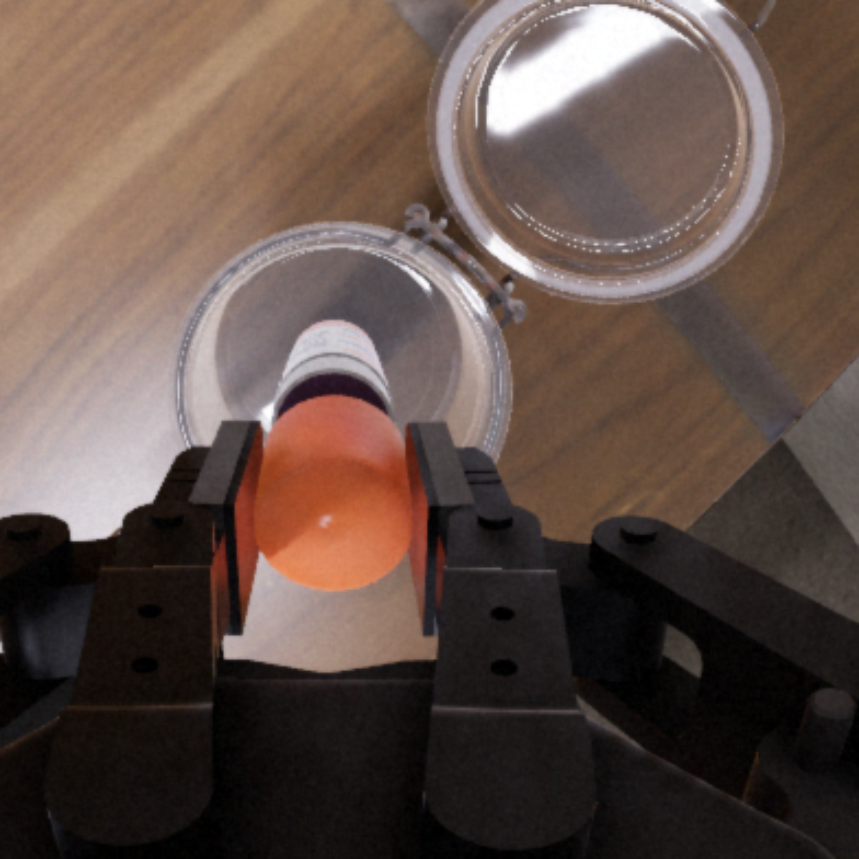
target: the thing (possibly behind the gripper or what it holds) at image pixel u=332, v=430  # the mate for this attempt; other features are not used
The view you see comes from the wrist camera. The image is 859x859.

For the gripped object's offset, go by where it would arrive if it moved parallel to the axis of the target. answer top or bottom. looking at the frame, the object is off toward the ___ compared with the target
bottom
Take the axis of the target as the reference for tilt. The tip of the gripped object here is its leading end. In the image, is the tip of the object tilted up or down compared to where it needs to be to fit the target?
up
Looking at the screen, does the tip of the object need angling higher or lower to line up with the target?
Lower
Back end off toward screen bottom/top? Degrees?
Toward screen bottom, 13°
